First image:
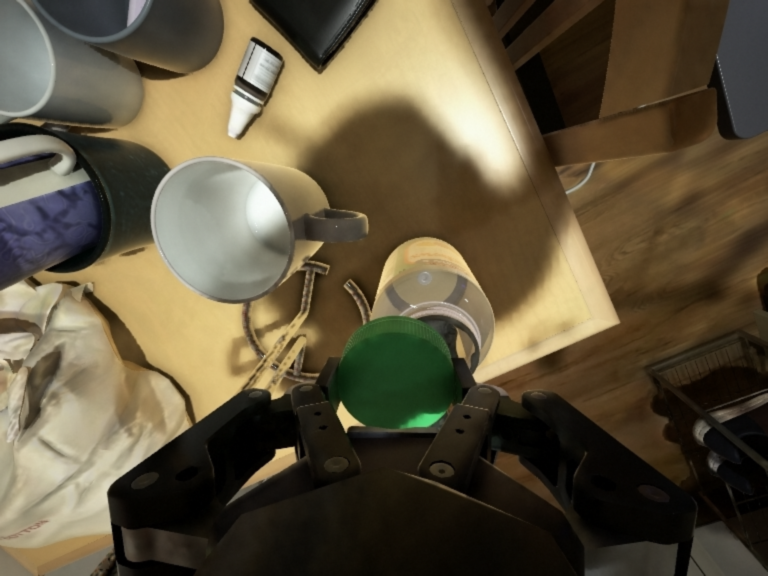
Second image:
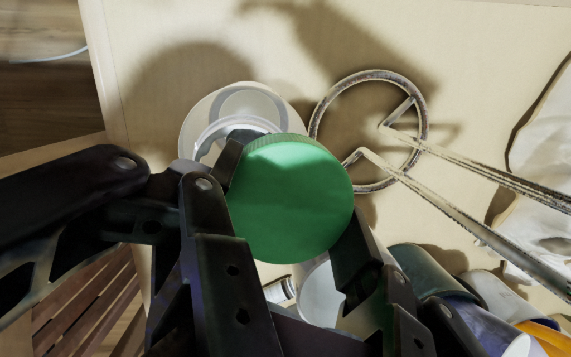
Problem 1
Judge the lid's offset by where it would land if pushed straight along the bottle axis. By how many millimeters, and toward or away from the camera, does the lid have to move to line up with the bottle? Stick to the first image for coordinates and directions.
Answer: 2.1 mm toward the camera.
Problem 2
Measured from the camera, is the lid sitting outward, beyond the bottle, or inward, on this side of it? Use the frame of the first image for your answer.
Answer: Outward
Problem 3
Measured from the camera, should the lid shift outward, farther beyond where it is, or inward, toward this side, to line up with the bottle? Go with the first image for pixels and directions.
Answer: Inward
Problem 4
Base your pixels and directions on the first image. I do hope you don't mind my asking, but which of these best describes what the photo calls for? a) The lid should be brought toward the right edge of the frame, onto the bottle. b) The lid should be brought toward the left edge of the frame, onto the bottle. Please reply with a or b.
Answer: a
